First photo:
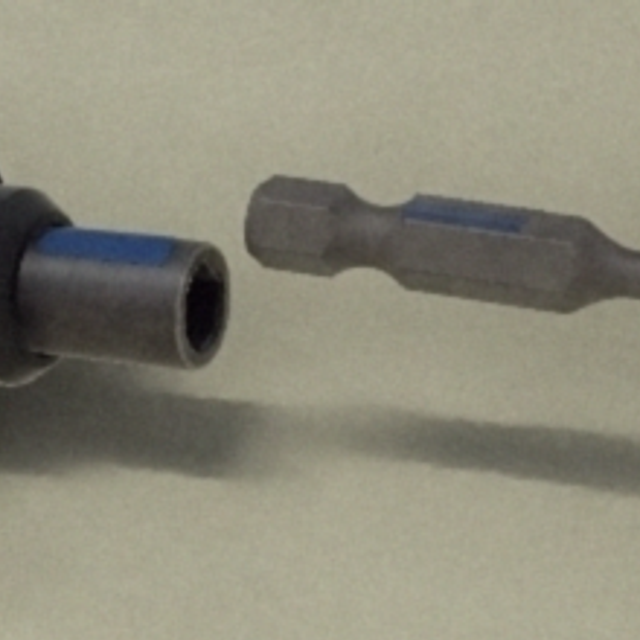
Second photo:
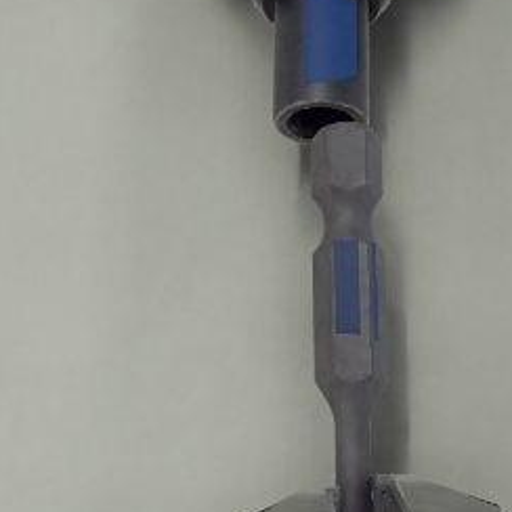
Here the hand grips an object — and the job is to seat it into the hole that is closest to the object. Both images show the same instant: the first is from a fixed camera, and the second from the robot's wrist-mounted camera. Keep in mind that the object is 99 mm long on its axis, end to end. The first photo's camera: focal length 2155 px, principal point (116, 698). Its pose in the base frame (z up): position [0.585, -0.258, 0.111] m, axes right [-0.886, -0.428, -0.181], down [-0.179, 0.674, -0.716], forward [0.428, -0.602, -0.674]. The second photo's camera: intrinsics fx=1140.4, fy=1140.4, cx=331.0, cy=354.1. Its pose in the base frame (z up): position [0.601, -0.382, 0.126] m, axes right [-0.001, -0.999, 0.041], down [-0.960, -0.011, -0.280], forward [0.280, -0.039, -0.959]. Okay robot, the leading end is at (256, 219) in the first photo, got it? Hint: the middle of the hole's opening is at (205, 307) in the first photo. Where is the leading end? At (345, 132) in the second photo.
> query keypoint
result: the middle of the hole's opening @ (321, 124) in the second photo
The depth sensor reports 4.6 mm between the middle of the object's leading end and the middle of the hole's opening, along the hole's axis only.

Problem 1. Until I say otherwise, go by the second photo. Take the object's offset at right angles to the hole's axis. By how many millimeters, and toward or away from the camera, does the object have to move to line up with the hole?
7 mm away from the camera.
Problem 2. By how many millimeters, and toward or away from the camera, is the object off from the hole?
7 mm toward the camera.
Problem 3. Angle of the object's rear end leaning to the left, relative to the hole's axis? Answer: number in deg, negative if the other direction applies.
-1
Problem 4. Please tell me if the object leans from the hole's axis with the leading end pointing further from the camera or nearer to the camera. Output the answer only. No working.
nearer
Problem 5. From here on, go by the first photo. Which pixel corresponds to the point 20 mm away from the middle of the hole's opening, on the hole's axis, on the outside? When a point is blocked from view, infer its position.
(442, 333)
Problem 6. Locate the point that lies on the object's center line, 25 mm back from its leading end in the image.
(573, 265)
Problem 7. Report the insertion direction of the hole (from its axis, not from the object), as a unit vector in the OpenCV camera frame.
[-0.89, -0.18, 0.43]
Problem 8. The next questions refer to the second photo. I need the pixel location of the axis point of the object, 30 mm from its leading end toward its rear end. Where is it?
(352, 429)
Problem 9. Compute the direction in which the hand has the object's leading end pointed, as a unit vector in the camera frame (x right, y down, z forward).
[-0.02, -0.98, 0.21]
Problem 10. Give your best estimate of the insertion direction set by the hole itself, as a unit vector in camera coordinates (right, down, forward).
[0.00, -0.96, 0.28]
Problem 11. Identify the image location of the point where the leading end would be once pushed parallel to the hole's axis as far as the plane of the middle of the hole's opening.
(345, 90)
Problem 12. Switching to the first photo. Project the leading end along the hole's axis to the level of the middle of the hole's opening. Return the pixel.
(202, 214)
